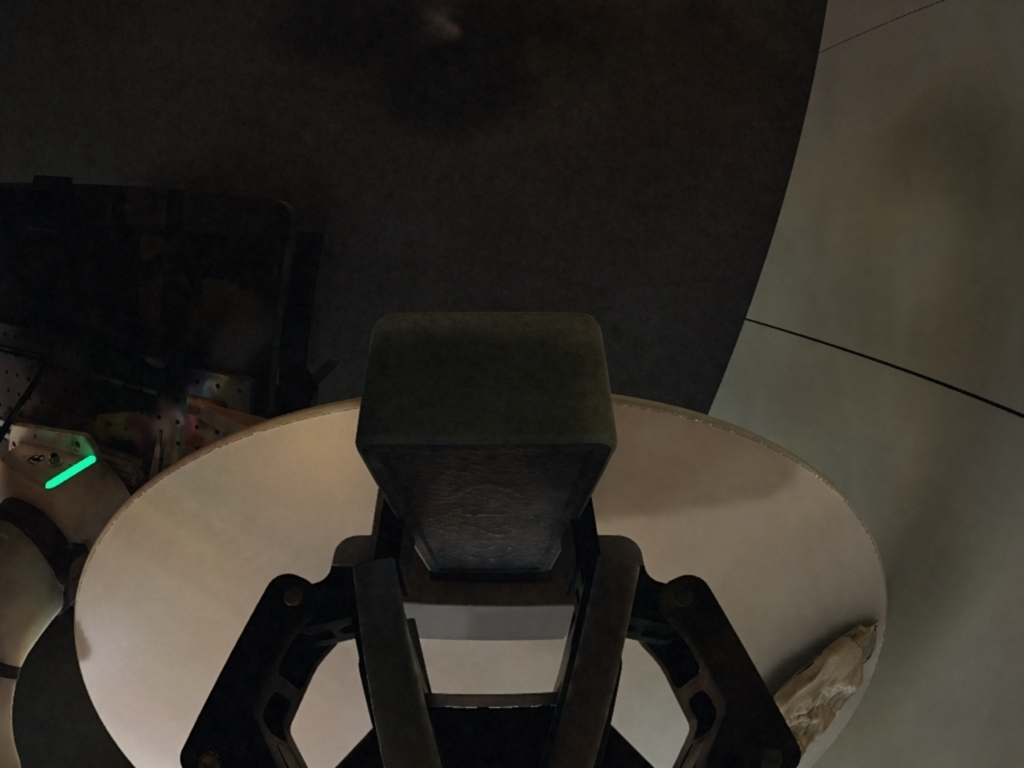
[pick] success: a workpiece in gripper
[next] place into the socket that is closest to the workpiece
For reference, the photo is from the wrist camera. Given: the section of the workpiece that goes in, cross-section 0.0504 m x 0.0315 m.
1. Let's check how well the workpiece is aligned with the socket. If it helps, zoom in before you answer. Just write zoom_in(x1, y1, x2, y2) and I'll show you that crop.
zoom_in(180, 140, 660, 620)
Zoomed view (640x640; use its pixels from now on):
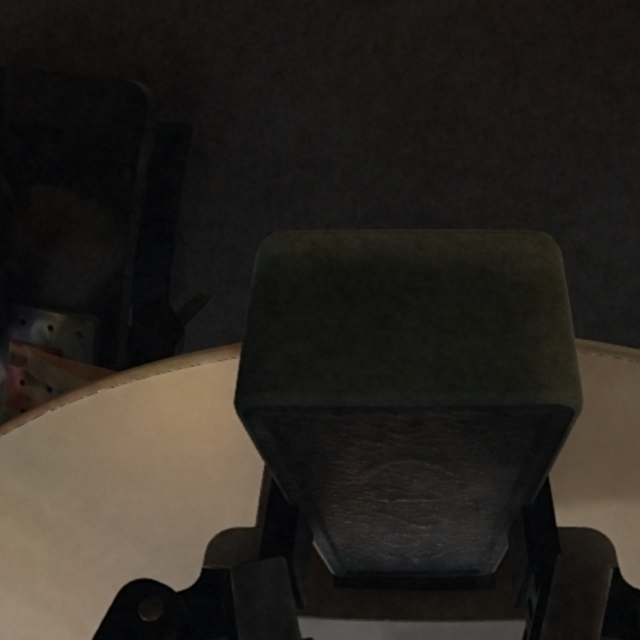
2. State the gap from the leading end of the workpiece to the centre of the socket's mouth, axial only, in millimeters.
8.2 mm
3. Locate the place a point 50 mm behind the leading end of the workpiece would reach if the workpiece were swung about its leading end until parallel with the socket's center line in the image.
[427, 431]
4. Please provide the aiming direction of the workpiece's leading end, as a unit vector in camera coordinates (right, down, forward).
[-0.04, 0.53, 0.84]
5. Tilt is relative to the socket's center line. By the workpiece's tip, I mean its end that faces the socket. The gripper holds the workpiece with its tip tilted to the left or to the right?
The tip is tilted to the right.
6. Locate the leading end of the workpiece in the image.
[412, 531]
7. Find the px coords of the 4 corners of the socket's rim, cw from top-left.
[333, 499], [486, 503], [496, 590], [328, 587]
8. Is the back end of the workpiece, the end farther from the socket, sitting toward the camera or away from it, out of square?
Toward the camera
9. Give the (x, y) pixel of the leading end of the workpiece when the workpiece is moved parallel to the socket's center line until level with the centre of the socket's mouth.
[410, 544]
